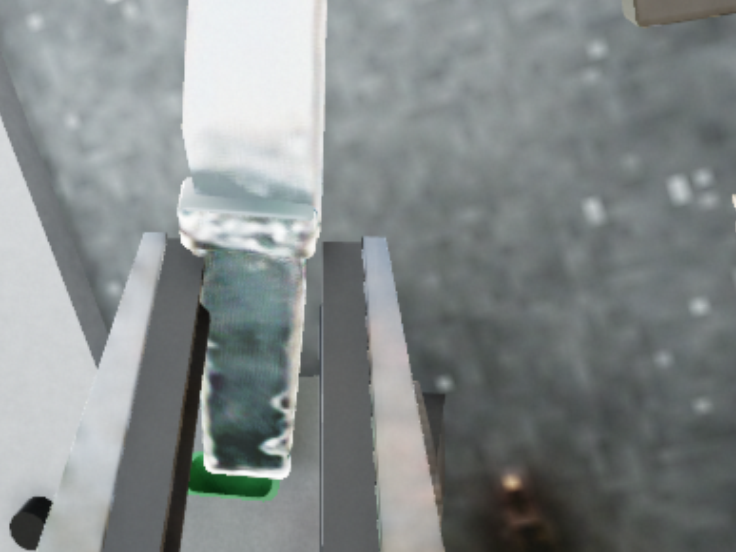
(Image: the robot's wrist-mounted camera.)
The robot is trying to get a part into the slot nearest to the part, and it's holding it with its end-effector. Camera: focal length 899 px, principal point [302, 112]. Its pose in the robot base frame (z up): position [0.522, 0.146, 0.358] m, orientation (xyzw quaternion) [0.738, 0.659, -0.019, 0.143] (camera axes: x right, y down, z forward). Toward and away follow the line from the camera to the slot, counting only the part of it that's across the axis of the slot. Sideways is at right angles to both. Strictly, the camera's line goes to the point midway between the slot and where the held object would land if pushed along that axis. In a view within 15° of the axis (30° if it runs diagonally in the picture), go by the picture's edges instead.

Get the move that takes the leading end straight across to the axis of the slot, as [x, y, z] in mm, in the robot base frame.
[-1.4, -8.4, -1.7]

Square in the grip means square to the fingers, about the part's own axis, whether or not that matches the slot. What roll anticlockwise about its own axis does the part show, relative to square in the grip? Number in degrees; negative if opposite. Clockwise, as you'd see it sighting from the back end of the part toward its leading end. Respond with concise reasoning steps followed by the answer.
Across its leading end, its midline runs from [207, 460] to [289, 467]
Square in the fingers, that would run from [207, 462] to [289, 465]
So it's rolled about 3° clockwise
So: -3

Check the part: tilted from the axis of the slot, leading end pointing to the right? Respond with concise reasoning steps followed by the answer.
Leading end at [248, 464]
50 mm back along its center line: [248, 357]
If it were straight, that would be at [190, 362]
The difference has a component of 51.8 px to the right
At about 4.74 px/mm, that's 51.8 / 4.74 = 10.9 mm
Its back end leans asin(10.9 / 50) = 13° that way, so its leading end points to the left
So: No

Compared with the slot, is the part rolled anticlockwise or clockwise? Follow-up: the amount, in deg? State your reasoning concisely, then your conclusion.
Across its leading end, its midline runs from [207, 460] to [289, 467]
Matched to the slot, that would run from [208, 456] to [288, 472]
So it's rolled about 6° anticlockwise
So: 6 degrees anticlockwise

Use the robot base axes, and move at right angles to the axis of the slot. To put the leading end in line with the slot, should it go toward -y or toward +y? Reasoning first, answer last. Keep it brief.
Move to the right ≈ -5.3 mm, along [-0.33, 0.79, -0.51]
Move further from the camera ≈ 6.9 mm, along [-0.46, -0.61, -0.65]
y: -5.3 × 0.79 + 6.9 × -0.61 = -8.4 mm
So: -y

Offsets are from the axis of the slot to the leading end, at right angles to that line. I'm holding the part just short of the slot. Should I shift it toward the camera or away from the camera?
I should shift it away from the camera.

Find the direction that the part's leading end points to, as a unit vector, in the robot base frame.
[0.82, -0.27, -0.51]

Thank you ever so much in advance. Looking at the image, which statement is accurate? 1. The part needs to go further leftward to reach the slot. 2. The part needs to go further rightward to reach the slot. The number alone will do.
1

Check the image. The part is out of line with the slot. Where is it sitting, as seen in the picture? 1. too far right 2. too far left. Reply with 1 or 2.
1

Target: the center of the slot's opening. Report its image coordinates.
[230, 475]

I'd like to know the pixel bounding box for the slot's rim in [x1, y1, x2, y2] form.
[187, 455, 274, 497]

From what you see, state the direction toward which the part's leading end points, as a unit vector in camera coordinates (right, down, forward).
[-0.04, 0.73, 0.68]

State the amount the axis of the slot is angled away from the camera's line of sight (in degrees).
29

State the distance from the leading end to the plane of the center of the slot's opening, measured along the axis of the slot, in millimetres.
12.2

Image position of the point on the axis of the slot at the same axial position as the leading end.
[218, 455]

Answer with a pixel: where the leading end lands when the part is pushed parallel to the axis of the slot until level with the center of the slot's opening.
[259, 484]
